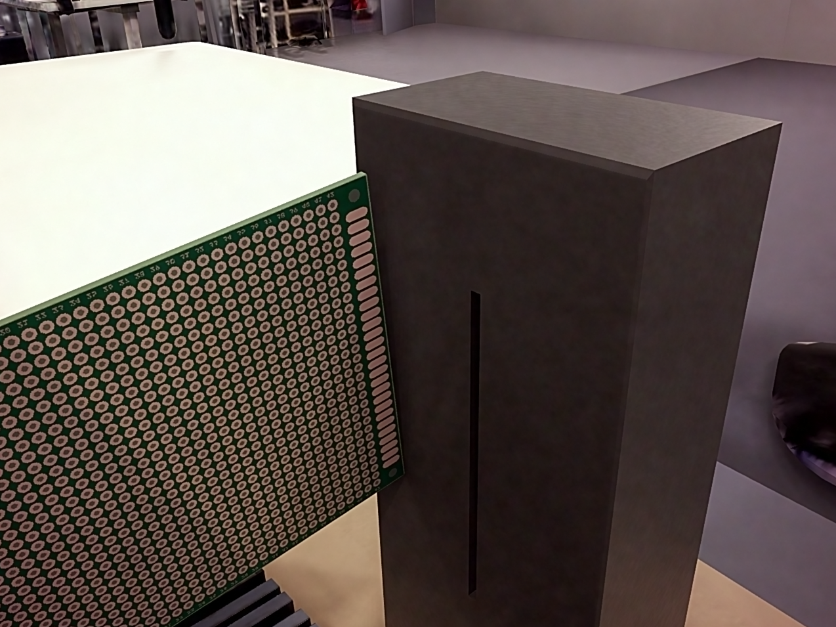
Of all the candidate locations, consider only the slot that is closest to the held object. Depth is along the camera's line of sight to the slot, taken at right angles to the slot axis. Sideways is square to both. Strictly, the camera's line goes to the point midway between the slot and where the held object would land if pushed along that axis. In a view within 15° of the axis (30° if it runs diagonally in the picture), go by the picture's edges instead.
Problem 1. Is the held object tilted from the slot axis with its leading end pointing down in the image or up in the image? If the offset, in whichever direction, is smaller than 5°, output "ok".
ok
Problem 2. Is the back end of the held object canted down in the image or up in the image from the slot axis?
down
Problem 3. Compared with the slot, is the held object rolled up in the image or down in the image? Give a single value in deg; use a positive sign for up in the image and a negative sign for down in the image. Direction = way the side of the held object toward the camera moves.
-4.9
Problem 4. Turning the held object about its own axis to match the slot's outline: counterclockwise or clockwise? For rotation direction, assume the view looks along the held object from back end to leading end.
counterclockwise
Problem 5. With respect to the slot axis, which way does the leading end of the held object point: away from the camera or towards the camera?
towards
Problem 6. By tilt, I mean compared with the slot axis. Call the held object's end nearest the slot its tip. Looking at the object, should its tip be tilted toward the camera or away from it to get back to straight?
away
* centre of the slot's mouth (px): (473, 463)
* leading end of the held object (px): (386, 344)
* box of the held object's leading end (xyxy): [362, 171, 404, 474]
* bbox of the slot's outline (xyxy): [468, 290, 480, 601]
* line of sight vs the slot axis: 56.2°
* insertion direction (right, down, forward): [0.75, -0.32, 0.58]
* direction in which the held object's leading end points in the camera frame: [0.78, -0.42, 0.47]
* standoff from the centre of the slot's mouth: 6 mm
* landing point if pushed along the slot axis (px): (408, 334)
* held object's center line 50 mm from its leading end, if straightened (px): (164, 443)
